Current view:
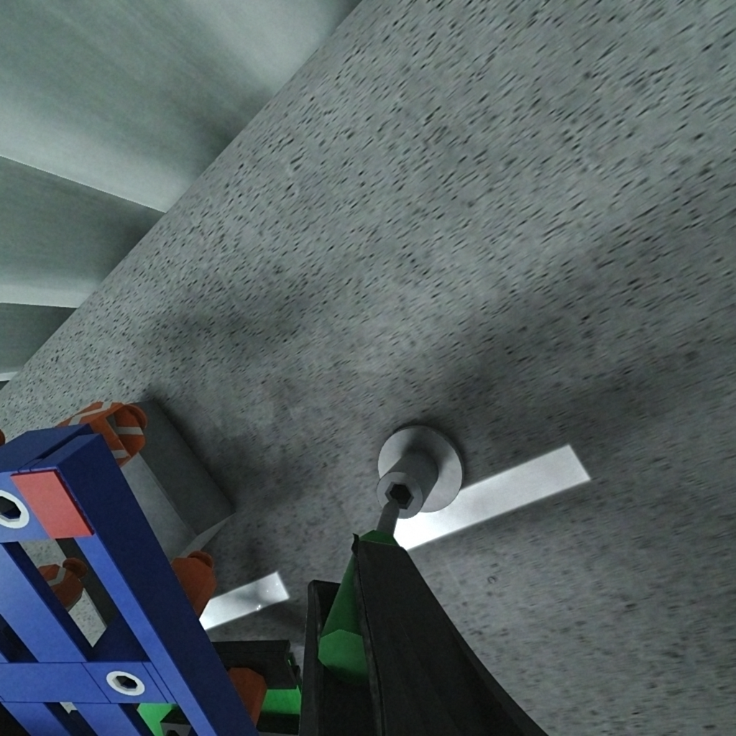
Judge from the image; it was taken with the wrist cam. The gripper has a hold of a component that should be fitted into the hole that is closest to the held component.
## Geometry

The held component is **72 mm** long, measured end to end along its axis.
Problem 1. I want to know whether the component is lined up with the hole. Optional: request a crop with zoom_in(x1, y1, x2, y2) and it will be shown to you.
zoom_in(350, 460, 450, 560)
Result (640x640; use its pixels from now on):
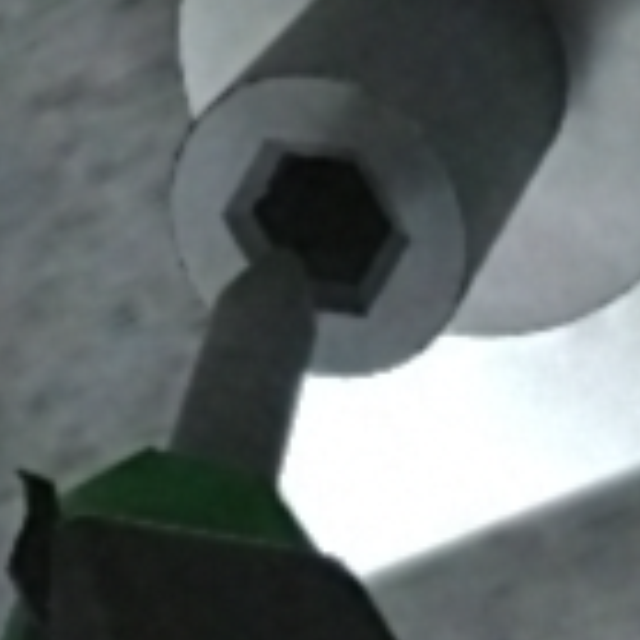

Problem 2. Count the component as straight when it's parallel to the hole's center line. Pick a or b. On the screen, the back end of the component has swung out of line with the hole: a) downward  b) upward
a

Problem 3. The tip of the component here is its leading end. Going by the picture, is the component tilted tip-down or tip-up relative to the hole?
tip-up

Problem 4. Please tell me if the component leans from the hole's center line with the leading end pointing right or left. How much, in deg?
9° left

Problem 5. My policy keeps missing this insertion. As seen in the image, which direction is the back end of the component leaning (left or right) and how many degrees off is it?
Right, 9 degrees

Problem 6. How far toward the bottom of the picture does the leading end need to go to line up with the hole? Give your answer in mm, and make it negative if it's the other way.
-0.4

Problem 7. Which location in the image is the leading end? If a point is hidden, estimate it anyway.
(280, 265)

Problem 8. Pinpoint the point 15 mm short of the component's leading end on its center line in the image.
(242, 398)

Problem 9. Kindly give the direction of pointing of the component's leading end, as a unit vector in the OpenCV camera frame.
[0.22, -0.21, 0.95]

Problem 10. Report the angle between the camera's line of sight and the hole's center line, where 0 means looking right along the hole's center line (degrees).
29

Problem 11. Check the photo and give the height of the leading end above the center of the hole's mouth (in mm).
5.9

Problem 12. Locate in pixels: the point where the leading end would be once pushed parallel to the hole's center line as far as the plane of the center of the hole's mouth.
(307, 231)

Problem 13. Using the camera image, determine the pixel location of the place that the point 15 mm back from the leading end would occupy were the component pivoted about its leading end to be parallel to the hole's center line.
(205, 363)

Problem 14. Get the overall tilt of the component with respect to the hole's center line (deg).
12
